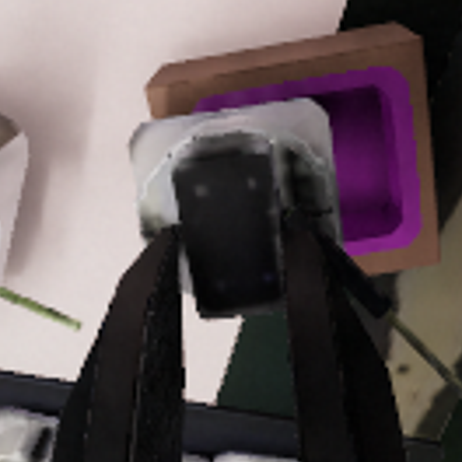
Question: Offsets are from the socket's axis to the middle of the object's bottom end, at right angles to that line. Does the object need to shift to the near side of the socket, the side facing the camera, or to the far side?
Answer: far
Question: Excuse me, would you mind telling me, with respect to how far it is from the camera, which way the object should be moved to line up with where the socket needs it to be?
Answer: Farther from the camera
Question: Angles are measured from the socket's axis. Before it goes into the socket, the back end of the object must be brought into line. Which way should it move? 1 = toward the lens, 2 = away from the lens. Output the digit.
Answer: 2
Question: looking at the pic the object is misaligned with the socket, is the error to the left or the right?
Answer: to the left
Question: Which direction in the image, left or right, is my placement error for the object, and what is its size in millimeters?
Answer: Left, 20.1 mm
